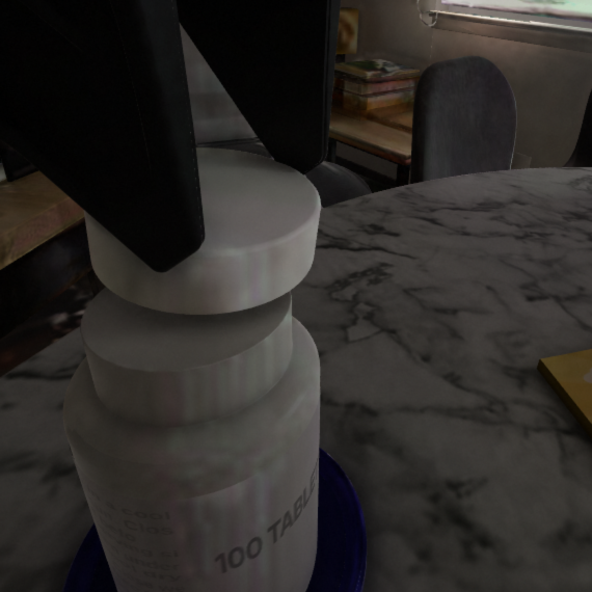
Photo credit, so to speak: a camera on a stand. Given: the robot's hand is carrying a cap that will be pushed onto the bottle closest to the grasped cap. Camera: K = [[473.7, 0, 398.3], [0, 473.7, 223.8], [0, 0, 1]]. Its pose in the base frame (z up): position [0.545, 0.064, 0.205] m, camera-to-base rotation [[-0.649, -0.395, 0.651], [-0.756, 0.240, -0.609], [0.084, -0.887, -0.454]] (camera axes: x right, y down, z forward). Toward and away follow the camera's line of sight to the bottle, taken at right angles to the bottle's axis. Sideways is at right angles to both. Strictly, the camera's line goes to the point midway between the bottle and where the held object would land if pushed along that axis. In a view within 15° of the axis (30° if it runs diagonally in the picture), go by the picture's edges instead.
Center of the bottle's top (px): (192,301)
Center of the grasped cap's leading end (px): (211,247)
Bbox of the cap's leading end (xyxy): [91, 197, 313, 316]
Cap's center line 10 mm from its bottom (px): (210,209)
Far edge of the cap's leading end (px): (204,197)
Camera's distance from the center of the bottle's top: 11.0 cm
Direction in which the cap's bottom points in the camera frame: [-0.18, 0.84, 0.50]
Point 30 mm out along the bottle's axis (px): (174,167)
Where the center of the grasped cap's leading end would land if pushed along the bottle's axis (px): (213,267)
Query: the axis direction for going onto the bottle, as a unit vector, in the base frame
[0.00, 0.00, -1.00]
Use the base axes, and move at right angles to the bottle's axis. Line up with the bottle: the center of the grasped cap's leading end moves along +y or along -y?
+y
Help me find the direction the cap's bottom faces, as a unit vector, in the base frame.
[0.11, 0.03, -0.99]
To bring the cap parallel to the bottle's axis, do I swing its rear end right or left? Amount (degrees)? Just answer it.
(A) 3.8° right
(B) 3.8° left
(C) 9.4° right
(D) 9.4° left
B
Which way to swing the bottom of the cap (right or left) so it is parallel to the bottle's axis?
Right
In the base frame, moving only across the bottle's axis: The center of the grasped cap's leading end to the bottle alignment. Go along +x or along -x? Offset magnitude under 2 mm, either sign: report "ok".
-x
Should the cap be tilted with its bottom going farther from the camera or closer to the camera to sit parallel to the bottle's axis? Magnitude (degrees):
Closer, 5.6°
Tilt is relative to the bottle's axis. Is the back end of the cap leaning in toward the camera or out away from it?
toward
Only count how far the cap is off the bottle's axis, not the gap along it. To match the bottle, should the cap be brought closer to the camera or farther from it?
Closer
